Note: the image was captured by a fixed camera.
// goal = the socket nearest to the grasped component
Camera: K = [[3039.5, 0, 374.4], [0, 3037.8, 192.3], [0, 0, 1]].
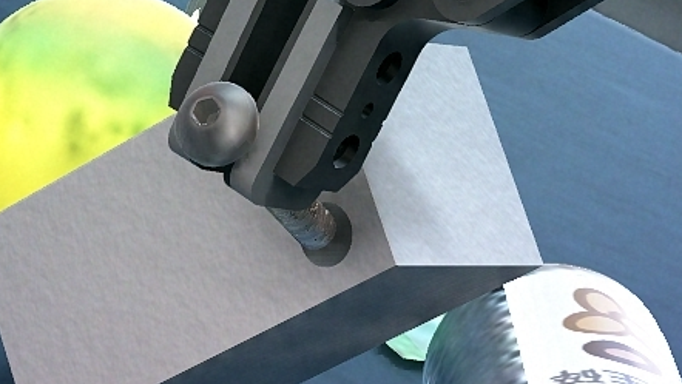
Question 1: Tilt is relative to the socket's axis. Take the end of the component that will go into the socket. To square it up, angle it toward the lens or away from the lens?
Toward the lens
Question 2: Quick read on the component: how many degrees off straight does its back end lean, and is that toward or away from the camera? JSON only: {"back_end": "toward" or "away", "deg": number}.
{"back_end": "toward", "deg": 14}
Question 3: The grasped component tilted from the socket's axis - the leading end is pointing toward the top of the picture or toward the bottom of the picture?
Down
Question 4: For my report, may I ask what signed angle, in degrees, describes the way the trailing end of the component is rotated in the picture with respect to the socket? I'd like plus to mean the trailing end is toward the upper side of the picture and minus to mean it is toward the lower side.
+21°
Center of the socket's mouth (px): (325, 234)
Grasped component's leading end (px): (317, 231)
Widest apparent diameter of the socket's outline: 65 px
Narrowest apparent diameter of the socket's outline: 53 px
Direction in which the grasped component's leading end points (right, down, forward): [0.33, 0.38, 0.87]
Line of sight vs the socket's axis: 36 deg
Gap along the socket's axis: 2.0 mm
